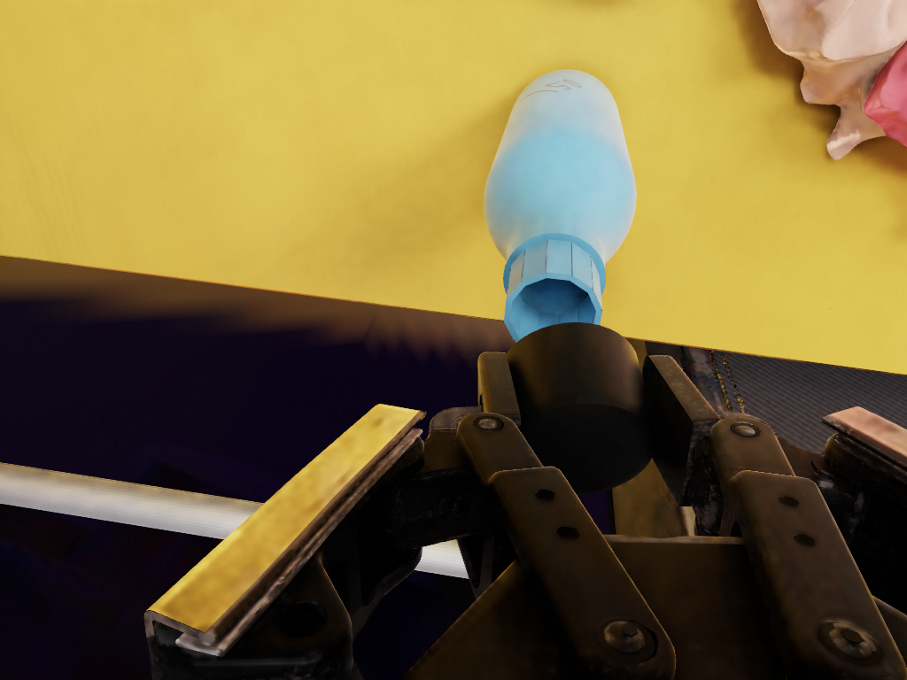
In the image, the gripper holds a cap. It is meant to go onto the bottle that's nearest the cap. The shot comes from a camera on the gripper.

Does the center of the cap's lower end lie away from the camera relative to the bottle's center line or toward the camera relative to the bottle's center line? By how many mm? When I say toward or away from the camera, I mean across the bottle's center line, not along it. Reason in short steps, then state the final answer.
Leading end at (567, 373), bottle at (552, 316)
Gap along the axis ≈ 38.9 mm
Pushed straight on, it lands at (566, 303)
Its miss has a component of 13.1 px toward the camera
Scale that way ≈ 2.68 px/mm
Offset = 13.1 / 2.68 = 4.9 mm
Answer: toward, 4.9 mm
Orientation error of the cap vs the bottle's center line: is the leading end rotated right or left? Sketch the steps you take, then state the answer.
Leading end at (567, 373)
20 mm back along its center line: (577, 431)
If it were straight, that would be at (568, 421)
The difference has a component of 9.6 px right
At about 4.12 px/mm, that's 9.6 / 4.12 = 2.3 mm
Its tail end leans asin(2.3 / 20) = 7° that way, so its leading end points left
Answer: left
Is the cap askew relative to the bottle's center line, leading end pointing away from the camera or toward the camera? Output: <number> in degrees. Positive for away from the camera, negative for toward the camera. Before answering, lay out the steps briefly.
If it were straight, the cap would be seen about 36° from end-on
It's seen about 46° from end-on
Its tail end leans 46 - 36 = 10° away from the camera, so its leading end points toward the camera
Answer: -10
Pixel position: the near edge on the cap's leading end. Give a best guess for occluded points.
(570, 321)
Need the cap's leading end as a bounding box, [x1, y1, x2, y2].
[498, 322, 638, 418]
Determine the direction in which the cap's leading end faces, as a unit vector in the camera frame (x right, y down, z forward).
[0.01, -0.68, 0.73]
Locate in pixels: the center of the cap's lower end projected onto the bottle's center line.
(550, 387)
